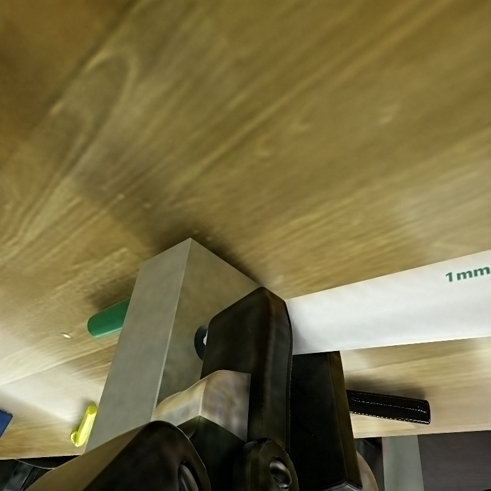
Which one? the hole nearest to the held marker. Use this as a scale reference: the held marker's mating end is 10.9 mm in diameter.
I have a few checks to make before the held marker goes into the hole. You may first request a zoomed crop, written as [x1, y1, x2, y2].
[150, 300, 250, 400]
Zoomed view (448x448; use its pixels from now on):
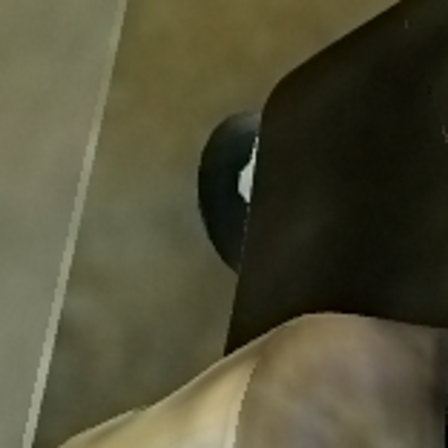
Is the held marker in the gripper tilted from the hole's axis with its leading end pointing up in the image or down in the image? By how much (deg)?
4° up
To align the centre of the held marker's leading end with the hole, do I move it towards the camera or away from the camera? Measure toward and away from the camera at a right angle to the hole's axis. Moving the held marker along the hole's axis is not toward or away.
away
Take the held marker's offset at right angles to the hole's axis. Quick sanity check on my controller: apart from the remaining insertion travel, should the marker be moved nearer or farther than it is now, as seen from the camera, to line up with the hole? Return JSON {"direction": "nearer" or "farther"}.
{"direction": "farther"}
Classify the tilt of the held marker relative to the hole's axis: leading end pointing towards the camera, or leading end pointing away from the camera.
away
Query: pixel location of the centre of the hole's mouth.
(263, 196)
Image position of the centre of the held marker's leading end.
(247, 185)
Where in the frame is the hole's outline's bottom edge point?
(284, 285)
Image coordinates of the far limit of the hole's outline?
(320, 180)
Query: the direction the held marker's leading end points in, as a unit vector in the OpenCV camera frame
[-0.67, 0.28, 0.69]
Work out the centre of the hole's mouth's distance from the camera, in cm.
13.3 cm
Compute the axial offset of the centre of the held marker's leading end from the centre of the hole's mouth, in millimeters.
2.4
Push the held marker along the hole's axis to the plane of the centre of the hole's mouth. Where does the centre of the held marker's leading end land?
(225, 191)
